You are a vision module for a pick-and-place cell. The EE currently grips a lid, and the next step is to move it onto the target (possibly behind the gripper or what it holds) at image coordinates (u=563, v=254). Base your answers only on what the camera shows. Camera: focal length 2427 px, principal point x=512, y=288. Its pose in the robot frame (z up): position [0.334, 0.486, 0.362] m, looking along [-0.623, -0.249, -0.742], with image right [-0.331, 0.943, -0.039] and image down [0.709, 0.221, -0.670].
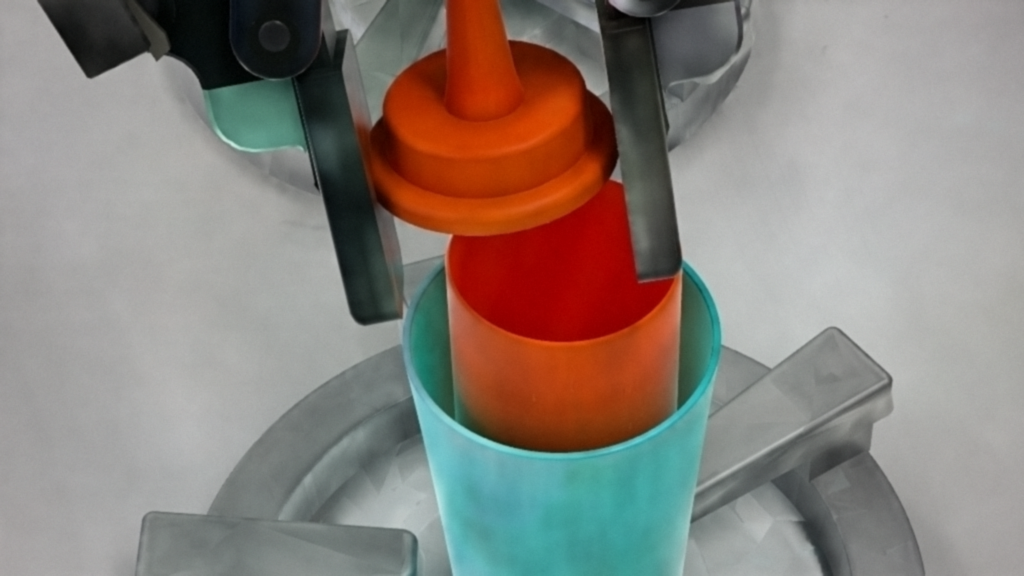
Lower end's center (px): x=491, y=158
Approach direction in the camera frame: [0.04, 0.67, 0.74]
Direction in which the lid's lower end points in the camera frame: [0.10, 0.77, 0.63]
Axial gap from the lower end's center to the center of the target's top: 24.5 mm
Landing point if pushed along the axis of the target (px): x=499, y=276
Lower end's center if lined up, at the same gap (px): x=559, y=136
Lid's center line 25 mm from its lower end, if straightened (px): x=483, y=23

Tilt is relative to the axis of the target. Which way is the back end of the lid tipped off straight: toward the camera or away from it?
The back end is tipped away from the camera.

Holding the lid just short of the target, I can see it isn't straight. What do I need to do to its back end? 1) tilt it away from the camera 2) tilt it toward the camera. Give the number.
2

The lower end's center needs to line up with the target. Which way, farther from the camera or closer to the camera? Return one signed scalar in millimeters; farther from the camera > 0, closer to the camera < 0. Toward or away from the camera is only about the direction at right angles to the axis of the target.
3.7

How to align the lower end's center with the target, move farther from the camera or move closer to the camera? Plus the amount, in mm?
Farther, 3.7 mm

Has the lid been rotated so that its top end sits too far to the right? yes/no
no

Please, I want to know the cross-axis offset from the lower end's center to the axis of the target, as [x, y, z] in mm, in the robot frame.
[-6.9, 7.6, 0.0]

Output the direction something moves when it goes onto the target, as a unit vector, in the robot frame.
[0.00, 0.00, -1.00]

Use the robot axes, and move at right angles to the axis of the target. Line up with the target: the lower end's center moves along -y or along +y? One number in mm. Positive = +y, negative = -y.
7.6
